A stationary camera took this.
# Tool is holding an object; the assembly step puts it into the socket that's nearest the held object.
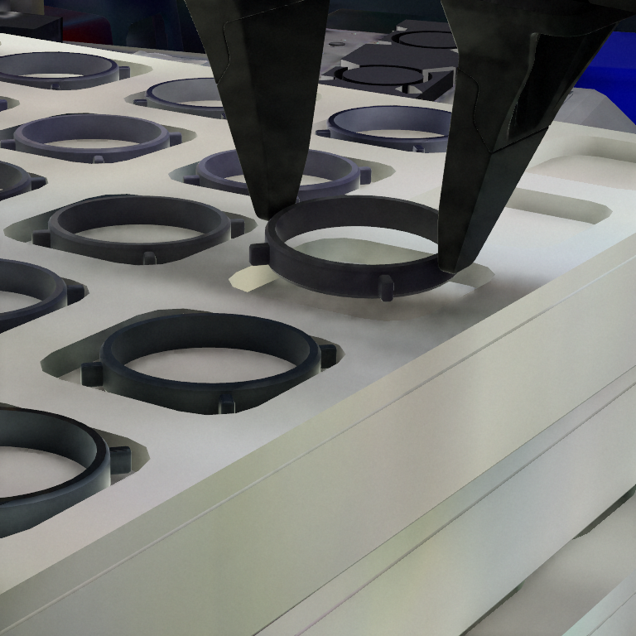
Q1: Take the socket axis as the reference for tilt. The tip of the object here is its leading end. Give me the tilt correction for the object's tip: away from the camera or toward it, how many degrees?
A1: Toward the camera, 5°
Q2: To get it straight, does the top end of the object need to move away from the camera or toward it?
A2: Away
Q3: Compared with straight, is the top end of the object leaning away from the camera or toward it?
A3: Toward
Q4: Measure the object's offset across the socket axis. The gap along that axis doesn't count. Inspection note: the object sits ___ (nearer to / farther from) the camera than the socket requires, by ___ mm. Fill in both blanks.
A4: Nearer to, 3.3 mm
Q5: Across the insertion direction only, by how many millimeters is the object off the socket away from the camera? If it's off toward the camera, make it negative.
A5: -3.3 mm
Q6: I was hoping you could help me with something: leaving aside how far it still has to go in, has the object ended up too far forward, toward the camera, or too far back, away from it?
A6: forward
